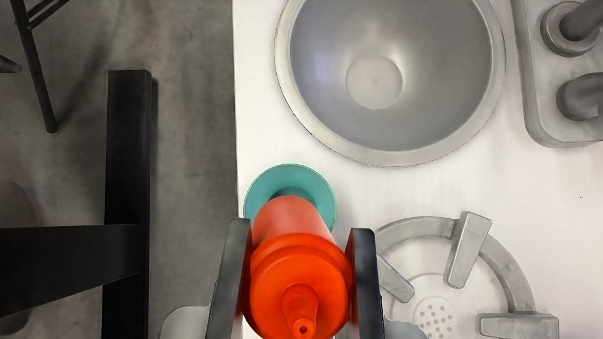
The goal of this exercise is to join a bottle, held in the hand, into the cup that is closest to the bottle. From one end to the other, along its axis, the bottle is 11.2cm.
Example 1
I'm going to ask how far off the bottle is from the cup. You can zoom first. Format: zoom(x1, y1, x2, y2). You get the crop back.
zoom(210, 119, 430, 339)
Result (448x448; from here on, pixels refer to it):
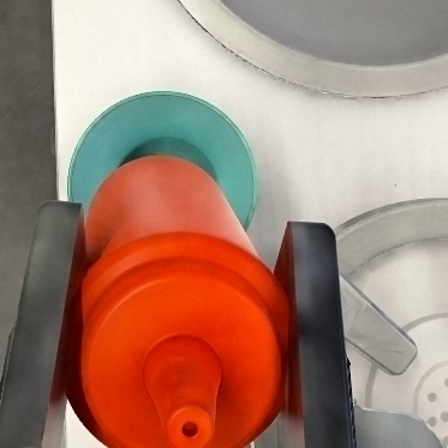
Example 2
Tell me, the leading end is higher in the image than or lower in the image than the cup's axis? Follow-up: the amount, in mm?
Lower, 10.1 mm
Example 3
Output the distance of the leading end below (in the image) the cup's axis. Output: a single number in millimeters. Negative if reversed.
+10.1
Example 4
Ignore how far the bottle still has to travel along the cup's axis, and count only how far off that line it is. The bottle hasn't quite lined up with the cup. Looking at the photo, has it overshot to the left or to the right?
It has overshot to the left.
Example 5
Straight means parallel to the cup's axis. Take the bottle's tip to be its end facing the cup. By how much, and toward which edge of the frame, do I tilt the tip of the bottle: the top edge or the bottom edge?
11° toward the bottom edge
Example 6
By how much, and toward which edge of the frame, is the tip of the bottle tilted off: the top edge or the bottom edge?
11° toward the top edge
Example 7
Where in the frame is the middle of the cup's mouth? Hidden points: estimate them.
x=162, y=185
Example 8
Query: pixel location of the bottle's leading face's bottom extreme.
x=158, y=296
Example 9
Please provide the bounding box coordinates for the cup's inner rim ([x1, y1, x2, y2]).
[73, 95, 253, 276]
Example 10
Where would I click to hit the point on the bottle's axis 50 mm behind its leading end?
x=168, y=283
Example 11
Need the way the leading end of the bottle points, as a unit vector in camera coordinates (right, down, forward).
[-0.07, -0.07, 1.00]
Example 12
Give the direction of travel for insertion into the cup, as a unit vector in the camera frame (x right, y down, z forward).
[-0.01, 0.13, 0.99]
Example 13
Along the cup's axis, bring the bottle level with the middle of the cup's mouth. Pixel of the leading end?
x=159, y=225
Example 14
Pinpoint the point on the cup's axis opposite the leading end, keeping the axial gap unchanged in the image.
x=162, y=184
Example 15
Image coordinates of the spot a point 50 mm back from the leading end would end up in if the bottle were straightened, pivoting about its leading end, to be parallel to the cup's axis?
x=153, y=230
